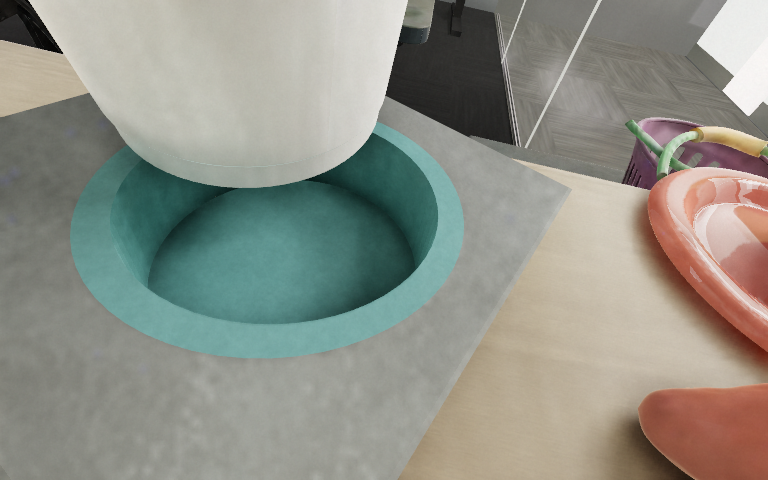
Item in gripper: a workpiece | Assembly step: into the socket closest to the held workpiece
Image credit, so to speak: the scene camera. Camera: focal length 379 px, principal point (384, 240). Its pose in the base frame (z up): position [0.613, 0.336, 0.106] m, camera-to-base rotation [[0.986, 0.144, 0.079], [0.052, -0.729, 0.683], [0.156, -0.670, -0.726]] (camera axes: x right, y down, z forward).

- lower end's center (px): (255, 94)
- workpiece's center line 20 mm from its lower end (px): (244, 16)
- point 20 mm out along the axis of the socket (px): (287, 111)
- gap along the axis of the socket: 7 mm
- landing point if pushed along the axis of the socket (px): (257, 118)
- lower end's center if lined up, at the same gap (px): (289, 167)
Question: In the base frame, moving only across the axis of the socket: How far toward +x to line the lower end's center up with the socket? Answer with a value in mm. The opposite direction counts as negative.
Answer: 15
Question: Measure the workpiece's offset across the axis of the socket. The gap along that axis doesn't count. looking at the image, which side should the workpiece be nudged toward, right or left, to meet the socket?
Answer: right
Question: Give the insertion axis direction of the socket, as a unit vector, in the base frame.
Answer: [0.00, 0.00, -1.00]
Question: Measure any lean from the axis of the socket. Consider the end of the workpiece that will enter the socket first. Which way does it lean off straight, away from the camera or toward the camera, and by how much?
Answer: Away from the camera, 9°
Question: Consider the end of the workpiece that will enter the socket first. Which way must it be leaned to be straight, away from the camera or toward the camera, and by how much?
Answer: Toward the camera, 9°
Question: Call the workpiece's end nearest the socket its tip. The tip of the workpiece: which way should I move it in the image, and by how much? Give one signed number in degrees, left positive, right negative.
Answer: 2°
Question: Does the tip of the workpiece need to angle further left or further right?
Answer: Further left
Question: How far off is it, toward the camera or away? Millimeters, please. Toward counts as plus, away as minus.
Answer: -31 mm
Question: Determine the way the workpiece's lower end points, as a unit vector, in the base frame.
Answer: [-0.01, 0.17, -0.99]
